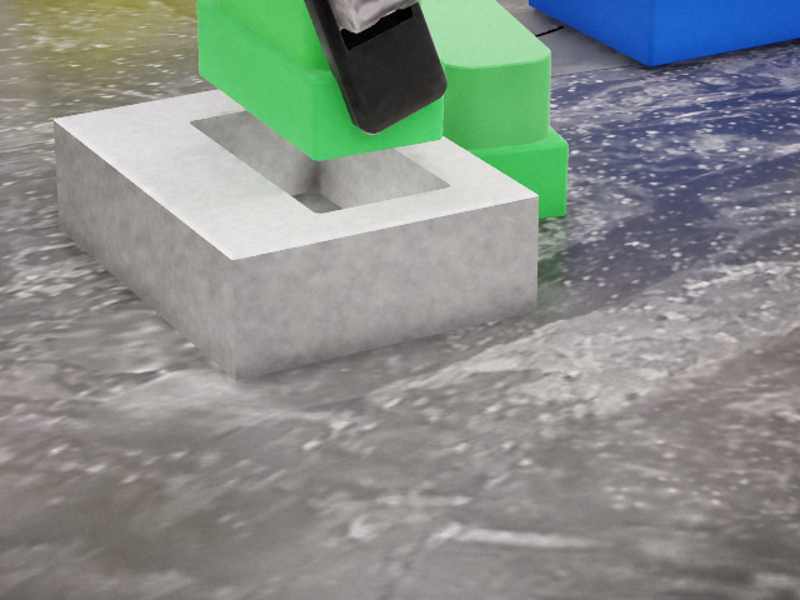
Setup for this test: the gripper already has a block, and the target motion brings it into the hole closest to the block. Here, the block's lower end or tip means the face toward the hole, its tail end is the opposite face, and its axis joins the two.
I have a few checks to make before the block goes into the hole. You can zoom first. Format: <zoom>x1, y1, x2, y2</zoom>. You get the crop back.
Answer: <zoom>90, 0, 500, 410</zoom>
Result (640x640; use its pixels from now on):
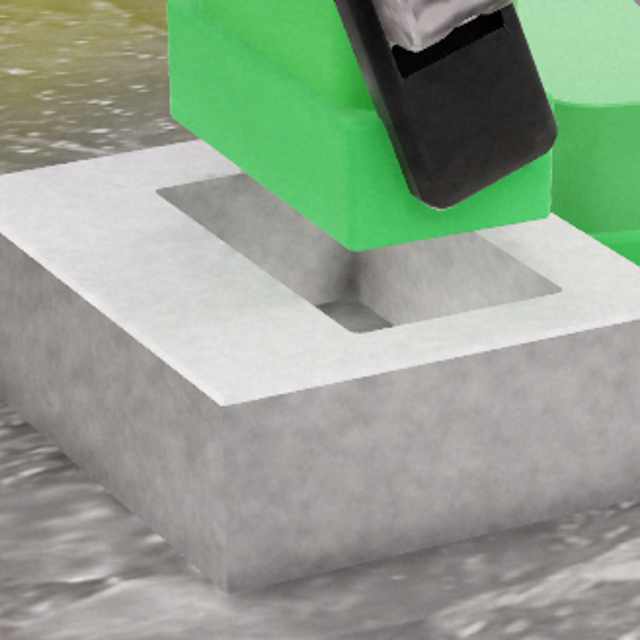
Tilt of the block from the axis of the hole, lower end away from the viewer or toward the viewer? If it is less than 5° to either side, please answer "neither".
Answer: neither
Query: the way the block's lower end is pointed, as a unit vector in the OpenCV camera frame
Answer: [-0.01, 0.91, 0.40]
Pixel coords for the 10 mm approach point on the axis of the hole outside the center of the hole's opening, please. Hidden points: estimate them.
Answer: [352, 172]
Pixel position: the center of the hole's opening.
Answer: [353, 239]
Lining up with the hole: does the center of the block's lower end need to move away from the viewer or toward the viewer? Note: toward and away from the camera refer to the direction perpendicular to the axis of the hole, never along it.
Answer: Toward
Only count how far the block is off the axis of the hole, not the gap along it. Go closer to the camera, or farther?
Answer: Closer.
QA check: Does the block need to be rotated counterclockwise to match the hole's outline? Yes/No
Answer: Yes
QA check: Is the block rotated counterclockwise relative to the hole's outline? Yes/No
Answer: No
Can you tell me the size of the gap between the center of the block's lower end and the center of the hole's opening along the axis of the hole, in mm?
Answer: 7.3 mm
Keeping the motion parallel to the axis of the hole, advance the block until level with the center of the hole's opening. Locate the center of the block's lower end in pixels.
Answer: [355, 212]
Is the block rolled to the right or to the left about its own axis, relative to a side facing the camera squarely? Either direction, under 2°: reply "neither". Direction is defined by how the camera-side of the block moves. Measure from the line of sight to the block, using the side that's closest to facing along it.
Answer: Right
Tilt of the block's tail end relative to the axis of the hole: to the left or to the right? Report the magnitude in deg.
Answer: Right, 1°
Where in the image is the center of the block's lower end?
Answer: [355, 164]
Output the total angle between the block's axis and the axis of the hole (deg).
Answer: 1°
